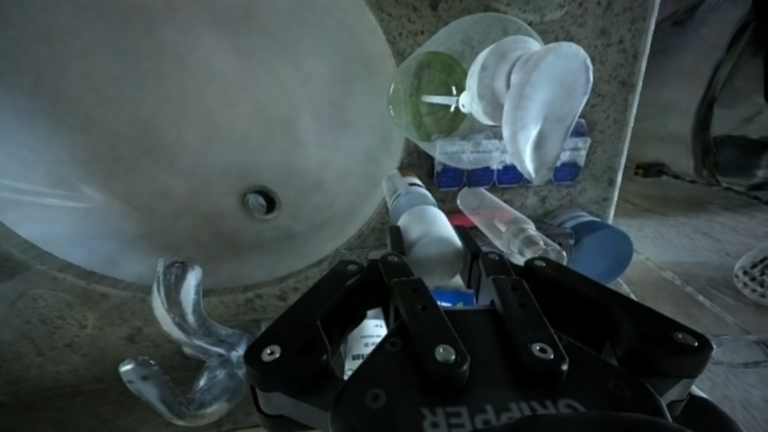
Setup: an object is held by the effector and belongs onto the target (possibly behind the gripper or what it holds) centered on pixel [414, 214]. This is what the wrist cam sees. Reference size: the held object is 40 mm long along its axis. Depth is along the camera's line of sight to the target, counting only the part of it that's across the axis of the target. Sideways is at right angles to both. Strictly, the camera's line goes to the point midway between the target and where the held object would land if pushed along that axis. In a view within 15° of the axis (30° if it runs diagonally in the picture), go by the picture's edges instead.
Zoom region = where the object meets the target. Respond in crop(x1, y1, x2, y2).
crop(370, 170, 470, 270)
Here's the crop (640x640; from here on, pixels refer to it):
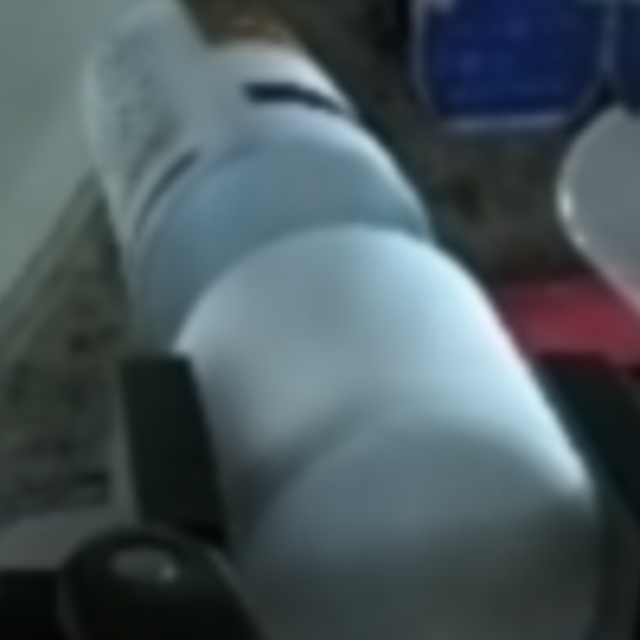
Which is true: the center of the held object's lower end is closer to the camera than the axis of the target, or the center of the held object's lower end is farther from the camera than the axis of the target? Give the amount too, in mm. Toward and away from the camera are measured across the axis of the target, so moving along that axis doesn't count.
Farther, 2.8 mm
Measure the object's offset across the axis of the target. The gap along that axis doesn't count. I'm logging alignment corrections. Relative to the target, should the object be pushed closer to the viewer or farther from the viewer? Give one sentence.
It should be pushed closer to the viewer.
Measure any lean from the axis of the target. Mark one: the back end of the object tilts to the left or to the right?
left
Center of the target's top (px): (285, 282)
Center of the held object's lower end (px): (335, 381)
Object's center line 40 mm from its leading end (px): (408, 586)
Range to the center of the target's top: 20.2 cm
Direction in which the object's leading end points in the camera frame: [-0.02, -0.38, 0.93]
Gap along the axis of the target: 21.3 mm
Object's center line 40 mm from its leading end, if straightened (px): (436, 588)
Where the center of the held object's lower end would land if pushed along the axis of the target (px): (296, 301)
